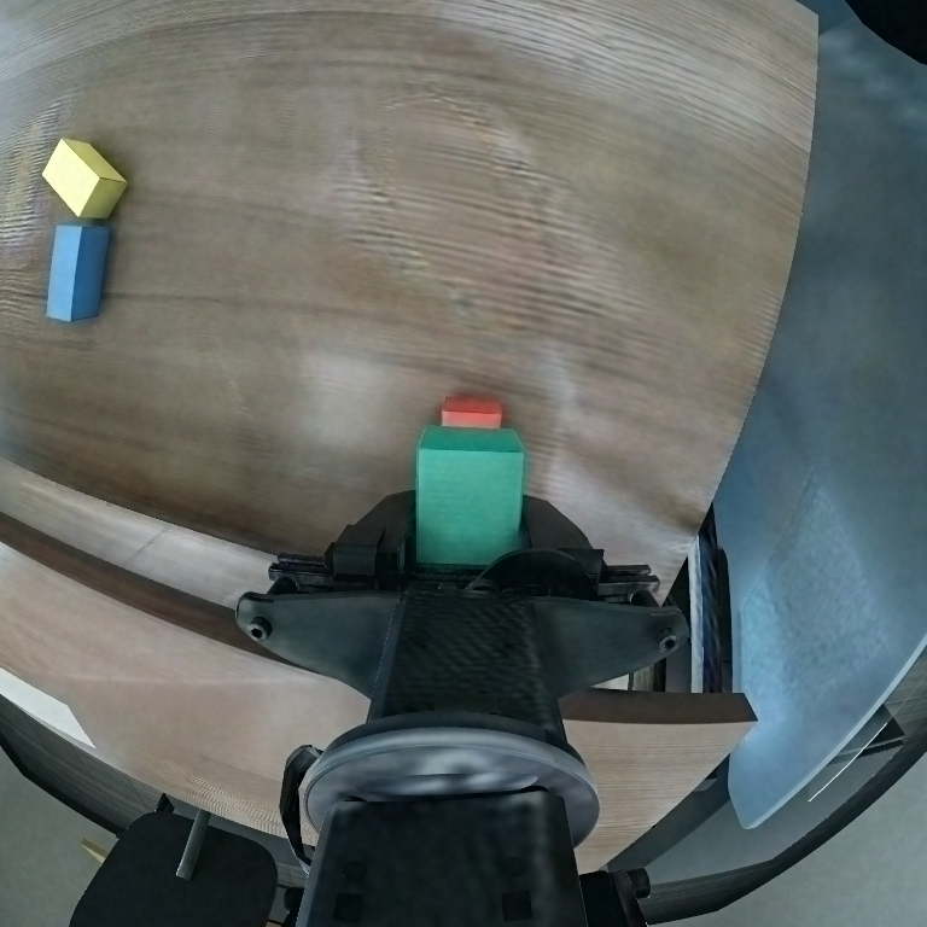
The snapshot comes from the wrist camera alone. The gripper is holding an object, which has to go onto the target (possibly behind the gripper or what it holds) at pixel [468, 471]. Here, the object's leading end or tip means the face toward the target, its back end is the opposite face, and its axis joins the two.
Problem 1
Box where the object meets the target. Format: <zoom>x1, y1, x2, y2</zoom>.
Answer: <zoom>250, 330, 630, 710</zoom>
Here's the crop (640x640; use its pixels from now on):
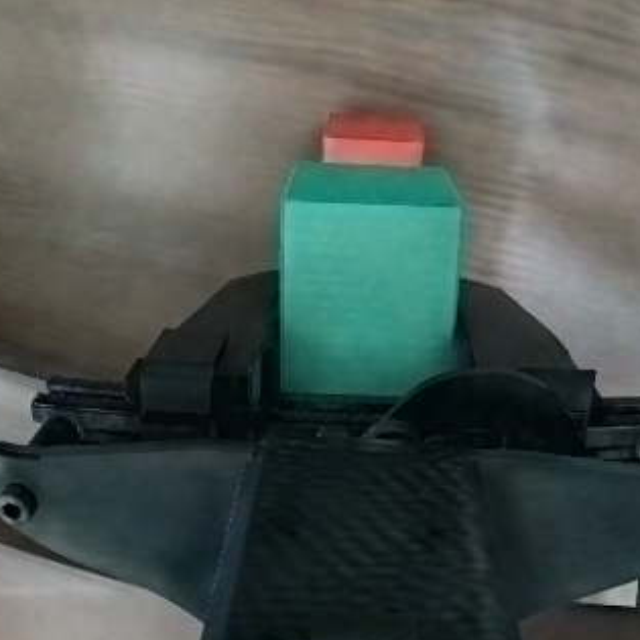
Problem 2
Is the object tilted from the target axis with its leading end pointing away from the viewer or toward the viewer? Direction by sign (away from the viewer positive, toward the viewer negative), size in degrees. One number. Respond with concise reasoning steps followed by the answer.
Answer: If it were straight, the object would be seen about 27° from end-on
It's seen about 23° from end-on
Its back end leans 27 - 23 = 4° toward the viewer, so its leading end points away from the viewer
Answer: +4
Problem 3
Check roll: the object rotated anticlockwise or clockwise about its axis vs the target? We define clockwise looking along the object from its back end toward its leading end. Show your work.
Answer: Across its leading end, its midline runs from (293, 305) to (437, 310)
Matched to the target, that would run from (293, 303) to (436, 312)
So it's rolled about 2° anticlockwise
Answer: Anticlockwise
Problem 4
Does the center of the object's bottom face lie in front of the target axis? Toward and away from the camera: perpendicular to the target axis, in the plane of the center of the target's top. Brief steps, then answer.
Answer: Leading end at (365, 308), target at (367, 238)
Gap along the axis ≈ 70.6 mm
Pushed straight on, it lands at (371, 195)
Its miss has a component of 42.7 px toward the viewer
Scale that way ≈ 3.22 px/mm
Offset = 42.7 / 3.22 = 13.3 mm
Answer: Yes
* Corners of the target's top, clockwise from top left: (321, 133), (426, 140), (408, 333), (313, 326)
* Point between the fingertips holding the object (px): (365, 325)
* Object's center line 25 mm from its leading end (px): (364, 363)
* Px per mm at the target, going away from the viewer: 3.2
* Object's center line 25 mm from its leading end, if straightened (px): (361, 373)
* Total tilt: 5 deg
